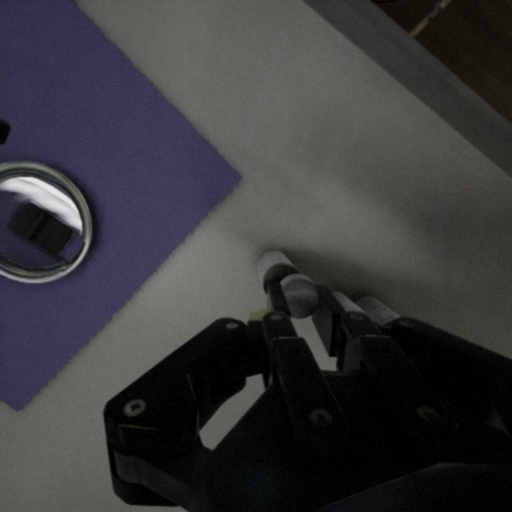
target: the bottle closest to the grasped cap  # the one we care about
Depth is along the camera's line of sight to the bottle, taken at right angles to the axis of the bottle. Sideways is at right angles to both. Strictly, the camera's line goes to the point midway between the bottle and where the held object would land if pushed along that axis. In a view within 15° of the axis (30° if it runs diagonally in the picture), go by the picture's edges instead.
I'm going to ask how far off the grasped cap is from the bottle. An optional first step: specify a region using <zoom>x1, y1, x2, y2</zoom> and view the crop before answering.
<zoom>260, 240, 360, 340</zoom>
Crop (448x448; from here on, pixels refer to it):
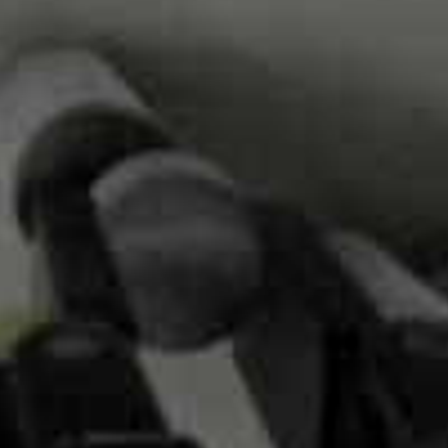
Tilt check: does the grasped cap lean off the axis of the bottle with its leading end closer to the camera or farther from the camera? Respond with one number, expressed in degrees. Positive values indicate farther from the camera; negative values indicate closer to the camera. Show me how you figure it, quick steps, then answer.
Leading end at (160, 235)
10 mm back along its center line: (176, 258)
If it were straight, that would be at (176, 259)
The difference has a component of 0.8 px closer to the camera
At about 8.18 px/mm, that's 0.8 / 8.18 = 0.1 mm
Its rear end leans asin(0.1 / 10) = 1° that way, so its leading end points farther from the camera
Answer: 1
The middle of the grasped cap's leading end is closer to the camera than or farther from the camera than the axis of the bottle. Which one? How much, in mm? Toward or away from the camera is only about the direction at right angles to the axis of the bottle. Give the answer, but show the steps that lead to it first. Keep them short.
Leading end at (160, 235), bottle at (114, 216)
Gap along the axis ≈ 6.7 mm
Pushed straight on, it lands at (151, 220)
Its miss has a component of 22.1 px farther from the camera
Scale that way ≈ 7.5 px/mm
Offset = 22.1 / 7.5 = 2.9 mm
Answer: Farther, 2.9 mm
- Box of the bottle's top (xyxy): [52, 155, 177, 277]
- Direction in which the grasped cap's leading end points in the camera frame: [-0.06, -0.16, 0.99]
